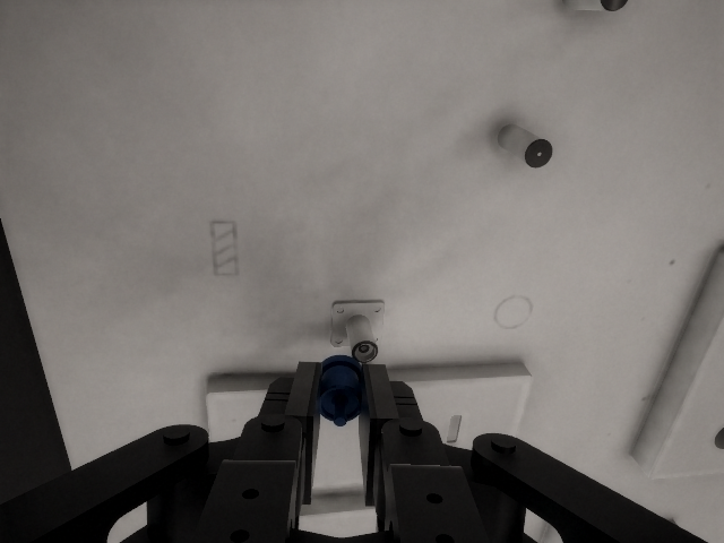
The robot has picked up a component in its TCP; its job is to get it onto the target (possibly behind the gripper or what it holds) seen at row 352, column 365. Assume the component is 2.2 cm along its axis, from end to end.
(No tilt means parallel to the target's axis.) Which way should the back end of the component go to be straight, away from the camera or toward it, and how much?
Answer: Away from the camera, 5 degrees.
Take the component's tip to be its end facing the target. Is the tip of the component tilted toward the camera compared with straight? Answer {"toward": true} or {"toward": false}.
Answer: {"toward": false}
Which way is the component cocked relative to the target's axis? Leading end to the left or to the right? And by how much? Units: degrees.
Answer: 7° right
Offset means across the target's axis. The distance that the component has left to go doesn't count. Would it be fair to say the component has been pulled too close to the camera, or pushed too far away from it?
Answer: pushed
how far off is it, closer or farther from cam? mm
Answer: farther, 4.2 mm
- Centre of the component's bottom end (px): (340, 373)
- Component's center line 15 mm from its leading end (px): (339, 404)
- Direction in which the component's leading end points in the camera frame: [-0.02, -0.41, 0.91]
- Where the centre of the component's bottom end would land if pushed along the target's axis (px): (339, 369)
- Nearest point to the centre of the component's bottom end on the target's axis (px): (366, 356)
